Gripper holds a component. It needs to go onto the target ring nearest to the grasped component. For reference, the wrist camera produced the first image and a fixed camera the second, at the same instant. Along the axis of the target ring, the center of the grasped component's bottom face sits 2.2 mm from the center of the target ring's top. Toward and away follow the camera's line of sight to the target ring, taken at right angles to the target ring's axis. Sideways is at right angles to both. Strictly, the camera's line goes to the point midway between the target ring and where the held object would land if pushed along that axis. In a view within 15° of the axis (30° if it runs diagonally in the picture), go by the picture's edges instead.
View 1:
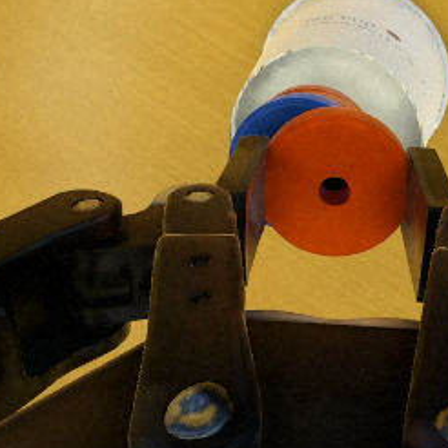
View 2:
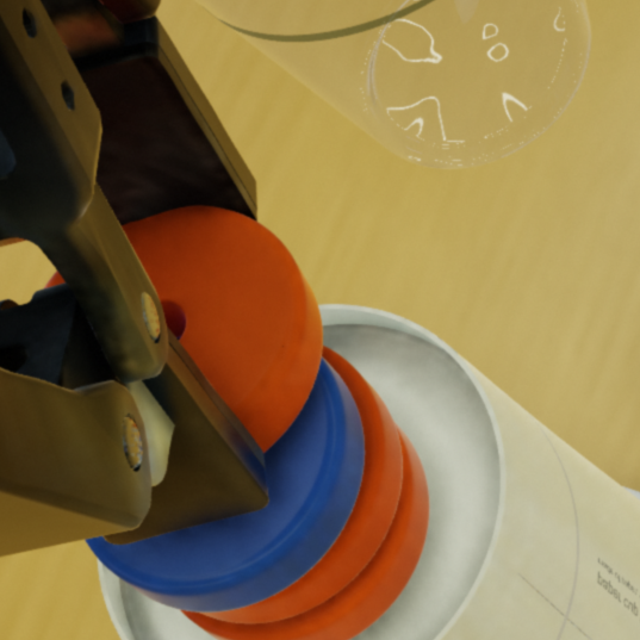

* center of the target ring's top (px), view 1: (297, 170)
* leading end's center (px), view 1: (335, 175)
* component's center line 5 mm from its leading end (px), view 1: (334, 183)
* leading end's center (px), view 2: (184, 367)
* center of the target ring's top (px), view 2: (199, 445)
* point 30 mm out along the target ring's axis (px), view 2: (89, 347)
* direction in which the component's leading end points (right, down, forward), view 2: [0.28, 0.53, 0.80]
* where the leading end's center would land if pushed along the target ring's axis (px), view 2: (191, 374)
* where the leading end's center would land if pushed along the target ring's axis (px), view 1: (336, 172)
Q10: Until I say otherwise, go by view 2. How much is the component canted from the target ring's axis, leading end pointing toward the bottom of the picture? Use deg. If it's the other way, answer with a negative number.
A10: 7
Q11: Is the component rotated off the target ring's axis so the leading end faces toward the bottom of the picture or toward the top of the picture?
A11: down
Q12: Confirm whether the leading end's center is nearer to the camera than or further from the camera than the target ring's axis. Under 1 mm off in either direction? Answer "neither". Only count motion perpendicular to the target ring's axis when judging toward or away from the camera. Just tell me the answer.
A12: further
